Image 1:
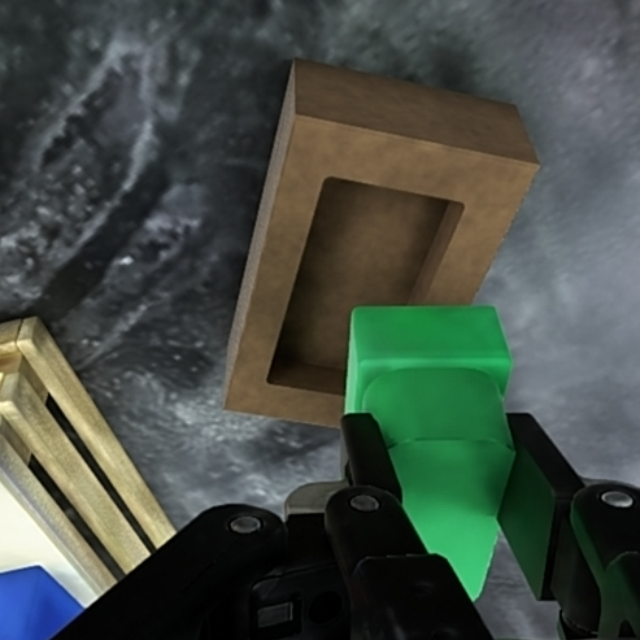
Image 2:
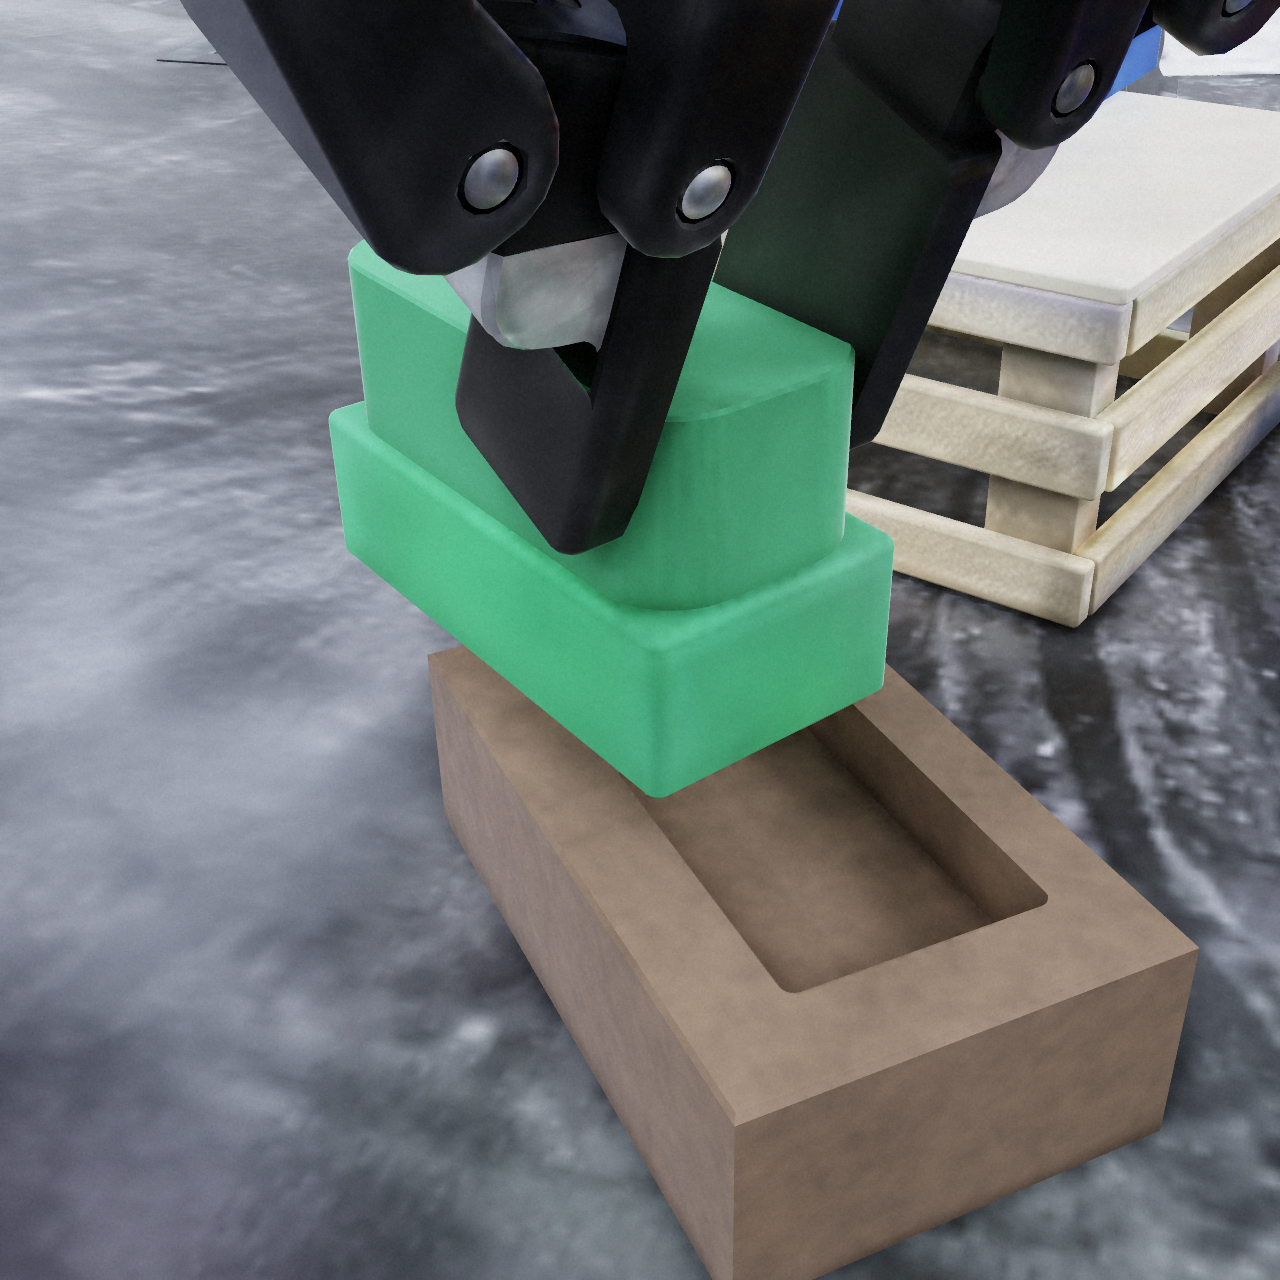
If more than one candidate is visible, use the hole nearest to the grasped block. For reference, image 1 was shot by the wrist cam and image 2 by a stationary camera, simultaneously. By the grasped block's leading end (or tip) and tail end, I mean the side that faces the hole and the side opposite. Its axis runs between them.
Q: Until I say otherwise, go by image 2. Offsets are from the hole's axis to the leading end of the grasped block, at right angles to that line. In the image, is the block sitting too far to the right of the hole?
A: No
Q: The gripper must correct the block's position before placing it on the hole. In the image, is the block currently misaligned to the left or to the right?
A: To the left
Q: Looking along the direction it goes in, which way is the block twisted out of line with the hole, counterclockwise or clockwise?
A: It's twisted 13° counterclockwise out of line.
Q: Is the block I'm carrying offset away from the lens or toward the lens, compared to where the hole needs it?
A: It's offset away from the lens.
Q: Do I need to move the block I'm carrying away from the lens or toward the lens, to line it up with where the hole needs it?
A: I need to move it toward the lens.
